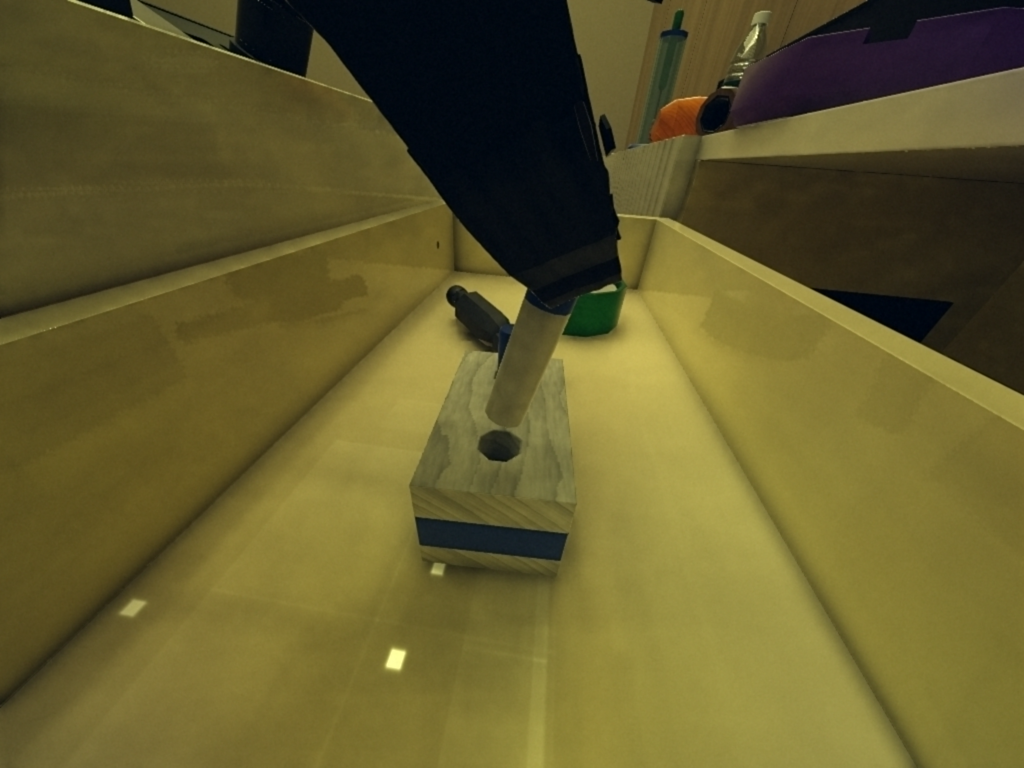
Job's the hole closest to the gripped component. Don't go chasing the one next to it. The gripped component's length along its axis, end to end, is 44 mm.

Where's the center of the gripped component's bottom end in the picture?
[503, 414]
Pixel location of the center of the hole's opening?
[499, 444]
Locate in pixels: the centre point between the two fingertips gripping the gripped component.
[565, 290]
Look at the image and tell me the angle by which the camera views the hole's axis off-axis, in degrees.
45.5
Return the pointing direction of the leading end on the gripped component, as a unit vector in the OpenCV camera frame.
[-0.30, 0.79, 0.54]
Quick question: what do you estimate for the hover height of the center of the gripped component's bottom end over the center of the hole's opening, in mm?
11.7
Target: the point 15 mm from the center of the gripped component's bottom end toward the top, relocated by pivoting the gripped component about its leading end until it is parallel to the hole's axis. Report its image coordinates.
[507, 355]
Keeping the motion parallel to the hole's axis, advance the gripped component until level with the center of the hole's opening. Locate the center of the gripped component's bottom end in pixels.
[501, 452]
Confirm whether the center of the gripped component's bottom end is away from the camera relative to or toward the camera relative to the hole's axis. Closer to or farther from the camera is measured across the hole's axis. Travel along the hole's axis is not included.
toward
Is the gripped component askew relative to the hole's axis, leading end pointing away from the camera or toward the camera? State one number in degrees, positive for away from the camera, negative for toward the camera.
0.2
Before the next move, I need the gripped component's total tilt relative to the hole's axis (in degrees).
14.1
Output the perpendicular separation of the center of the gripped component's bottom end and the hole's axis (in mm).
2.6
